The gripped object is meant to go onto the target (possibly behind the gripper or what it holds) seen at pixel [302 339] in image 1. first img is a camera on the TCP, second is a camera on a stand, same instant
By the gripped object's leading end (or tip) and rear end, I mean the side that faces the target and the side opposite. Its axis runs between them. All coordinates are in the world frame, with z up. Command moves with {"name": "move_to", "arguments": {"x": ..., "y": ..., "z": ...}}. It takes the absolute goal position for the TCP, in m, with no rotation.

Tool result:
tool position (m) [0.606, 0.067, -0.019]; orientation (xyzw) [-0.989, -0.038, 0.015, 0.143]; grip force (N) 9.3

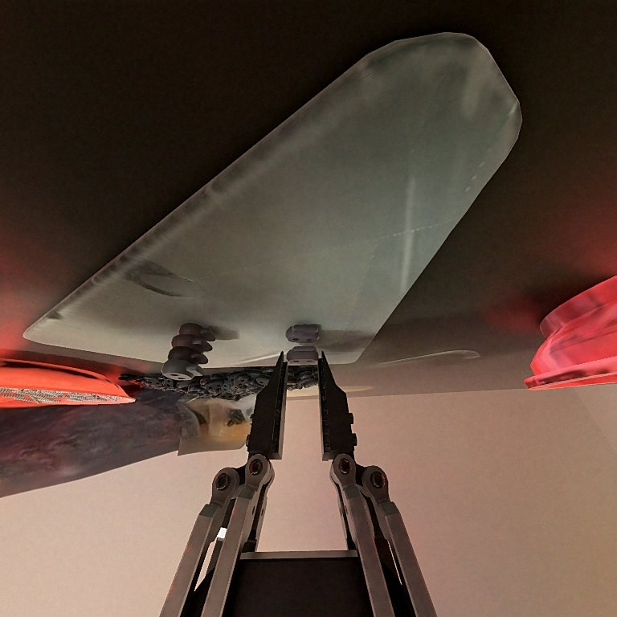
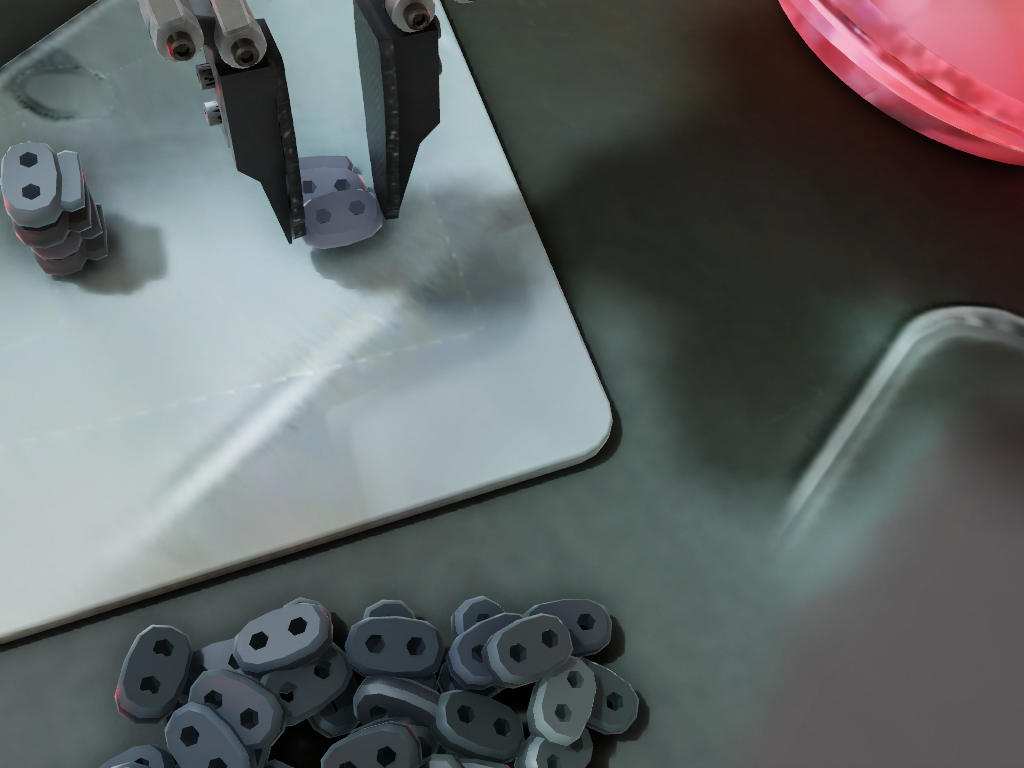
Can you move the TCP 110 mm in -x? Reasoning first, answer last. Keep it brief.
Now at [0.606, 0.067, -0.019]
Move by [-0.110, 0.000, 0.000]
x: 0.606 - 0.110 = 0.496
y: 0.067 + 0.000 = 0.067
z: -0.019 + 0.000 = -0.019
Answer: {"name": "move_to", "arguments": {"x": 0.496, "y": 0.067, "z": -0.019}}

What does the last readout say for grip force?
9.3 N
